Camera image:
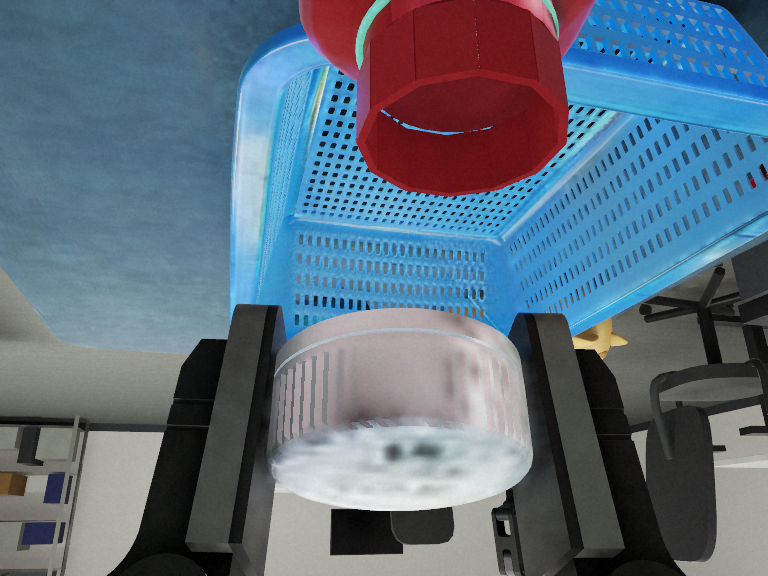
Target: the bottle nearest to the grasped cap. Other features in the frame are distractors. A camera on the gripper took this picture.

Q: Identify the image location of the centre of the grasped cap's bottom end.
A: [397, 375]

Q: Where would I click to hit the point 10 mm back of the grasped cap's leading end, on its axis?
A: [398, 433]

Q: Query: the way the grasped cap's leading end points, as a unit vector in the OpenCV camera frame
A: [-0.01, -0.81, 0.58]

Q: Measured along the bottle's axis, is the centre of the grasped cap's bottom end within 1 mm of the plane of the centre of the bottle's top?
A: no

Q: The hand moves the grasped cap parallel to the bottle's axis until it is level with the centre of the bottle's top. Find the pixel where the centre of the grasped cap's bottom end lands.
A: [393, 190]

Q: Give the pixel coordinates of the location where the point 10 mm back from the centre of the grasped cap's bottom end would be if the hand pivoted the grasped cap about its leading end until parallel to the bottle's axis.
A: [398, 437]

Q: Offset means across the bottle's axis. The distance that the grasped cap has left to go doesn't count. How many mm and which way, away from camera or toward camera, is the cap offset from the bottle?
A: 13.4 mm away from the camera.

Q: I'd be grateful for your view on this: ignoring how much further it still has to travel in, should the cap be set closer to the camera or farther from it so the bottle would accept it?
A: closer

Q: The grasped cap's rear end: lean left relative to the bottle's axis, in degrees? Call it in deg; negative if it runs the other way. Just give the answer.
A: -1

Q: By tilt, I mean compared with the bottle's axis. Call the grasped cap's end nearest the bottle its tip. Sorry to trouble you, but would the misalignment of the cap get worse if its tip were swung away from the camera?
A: Yes

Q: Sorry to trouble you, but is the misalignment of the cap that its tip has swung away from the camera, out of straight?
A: Yes
